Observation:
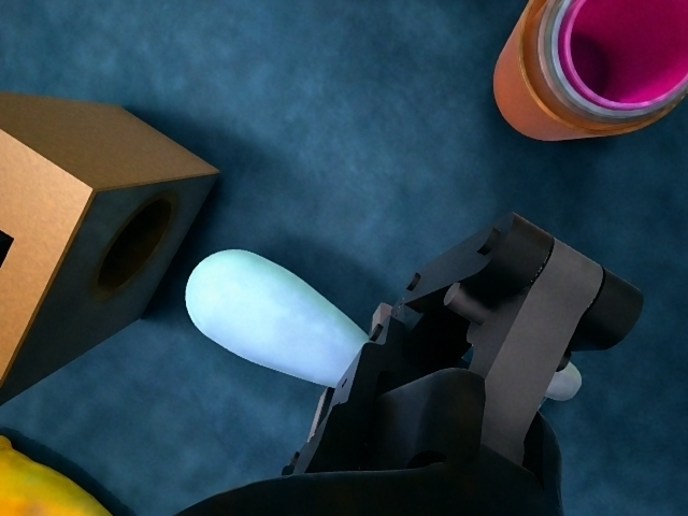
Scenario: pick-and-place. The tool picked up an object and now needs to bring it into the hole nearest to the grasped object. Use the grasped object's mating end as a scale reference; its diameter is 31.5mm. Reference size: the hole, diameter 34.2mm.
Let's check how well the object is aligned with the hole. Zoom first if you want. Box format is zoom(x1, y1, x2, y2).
zoom(20, 20, 420, 420)
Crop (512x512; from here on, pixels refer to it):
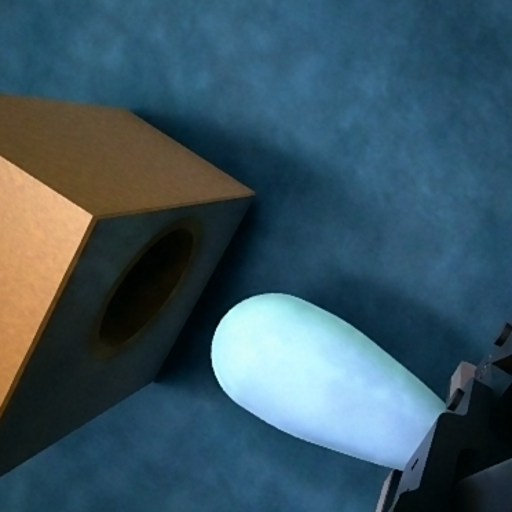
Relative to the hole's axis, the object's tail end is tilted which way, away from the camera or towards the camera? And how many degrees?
away, 6°
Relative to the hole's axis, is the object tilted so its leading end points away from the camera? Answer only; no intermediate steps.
no
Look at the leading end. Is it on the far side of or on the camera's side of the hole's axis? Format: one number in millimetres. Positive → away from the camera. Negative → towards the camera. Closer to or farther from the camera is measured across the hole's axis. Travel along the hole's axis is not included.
+4
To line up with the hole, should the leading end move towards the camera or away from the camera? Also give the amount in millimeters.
towards, 4 mm
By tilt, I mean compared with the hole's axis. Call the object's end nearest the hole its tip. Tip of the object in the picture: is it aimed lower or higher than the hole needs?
lower
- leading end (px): x=220, y=323
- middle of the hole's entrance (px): x=149, y=287
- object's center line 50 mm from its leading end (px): x=393, y=418
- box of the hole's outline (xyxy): [99, 228, 193, 346]
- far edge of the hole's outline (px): x=166, y=299
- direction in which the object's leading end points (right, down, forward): [-0.86, -0.49, -0.12]
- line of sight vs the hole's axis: 72°
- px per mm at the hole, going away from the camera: 1.4
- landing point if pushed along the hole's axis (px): x=159, y=283
